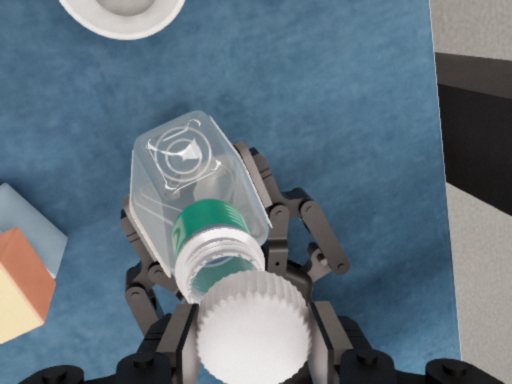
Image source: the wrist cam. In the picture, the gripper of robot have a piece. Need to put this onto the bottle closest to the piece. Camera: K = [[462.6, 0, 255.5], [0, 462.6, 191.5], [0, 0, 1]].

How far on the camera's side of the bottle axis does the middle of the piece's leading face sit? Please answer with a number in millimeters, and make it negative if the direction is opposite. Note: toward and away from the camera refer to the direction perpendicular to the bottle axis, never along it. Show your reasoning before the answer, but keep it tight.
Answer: Leading end at (253, 317), bottle at (227, 287)
Gap along the axis ≈ 25.5 mm
Pushed straight on, it lands at (237, 278)
Its miss has a component of 5.0 px closer to the camera
Scale that way ≈ 2.22 px/mm
Offset = 5.0 / 2.22 = 2.3 mm
Answer: 2.3
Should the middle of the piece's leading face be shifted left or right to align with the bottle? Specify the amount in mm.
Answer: left, 5.0 mm
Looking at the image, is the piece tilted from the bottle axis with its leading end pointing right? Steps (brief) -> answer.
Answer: Leading end at (253, 317)
10 mm back along its center line: (253, 336)
If it were straight, that would be at (260, 336)
The difference has a component of 7.0 px left
At about 3.21 px/mm, that's 7.0 / 3.21 = 2.2 mm
Its rear end leans asin(2.2 / 10) = 13° that way, so its leading end points right
Answer: yes
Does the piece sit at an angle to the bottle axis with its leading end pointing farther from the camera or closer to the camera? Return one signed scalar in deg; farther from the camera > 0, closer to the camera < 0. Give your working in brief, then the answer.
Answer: Leading end at (253, 317)
10 mm back along its center line: (253, 336)
If it were straight, that would be at (260, 336)
The difference has a component of 1.7 px closer to the camera
At about 2.55 px/mm, that's 1.7 / 2.55 = 0.7 mm
Its rear end leans asin(0.7 / 10) = 4° that way, so its leading end points farther from the camera
Answer: 4
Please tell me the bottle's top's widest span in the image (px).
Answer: 80 px
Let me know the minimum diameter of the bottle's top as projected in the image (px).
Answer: 66 px
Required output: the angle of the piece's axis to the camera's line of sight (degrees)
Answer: 36 degrees
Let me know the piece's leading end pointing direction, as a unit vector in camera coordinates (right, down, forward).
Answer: [-0.01, -0.35, 0.94]
